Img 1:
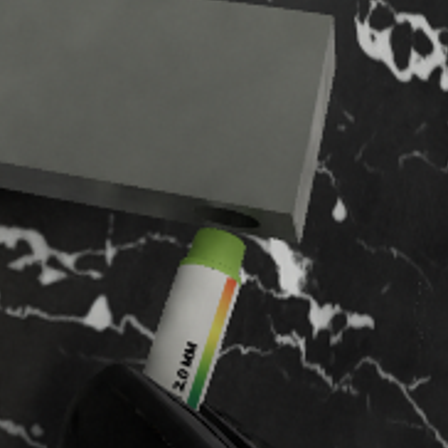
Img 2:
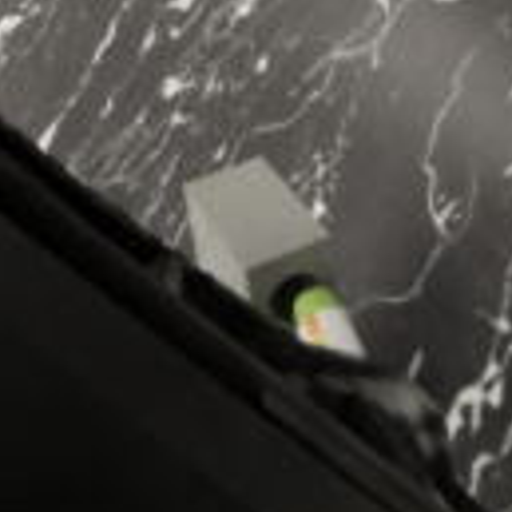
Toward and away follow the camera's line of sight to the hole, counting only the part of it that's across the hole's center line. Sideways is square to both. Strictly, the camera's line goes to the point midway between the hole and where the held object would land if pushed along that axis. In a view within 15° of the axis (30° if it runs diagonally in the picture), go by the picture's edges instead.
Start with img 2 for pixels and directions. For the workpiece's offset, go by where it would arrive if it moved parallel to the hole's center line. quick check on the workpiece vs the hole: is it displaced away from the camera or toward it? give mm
away from the camera, 1.6 mm

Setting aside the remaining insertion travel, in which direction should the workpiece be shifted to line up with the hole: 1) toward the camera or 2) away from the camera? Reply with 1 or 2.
1

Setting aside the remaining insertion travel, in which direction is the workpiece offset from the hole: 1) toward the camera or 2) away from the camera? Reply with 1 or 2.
2

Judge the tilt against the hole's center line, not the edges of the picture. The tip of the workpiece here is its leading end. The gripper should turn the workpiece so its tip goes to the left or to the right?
So the tip goes to the left.

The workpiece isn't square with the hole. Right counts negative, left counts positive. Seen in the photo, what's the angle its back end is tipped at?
11°

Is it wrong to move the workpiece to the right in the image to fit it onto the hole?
Yes
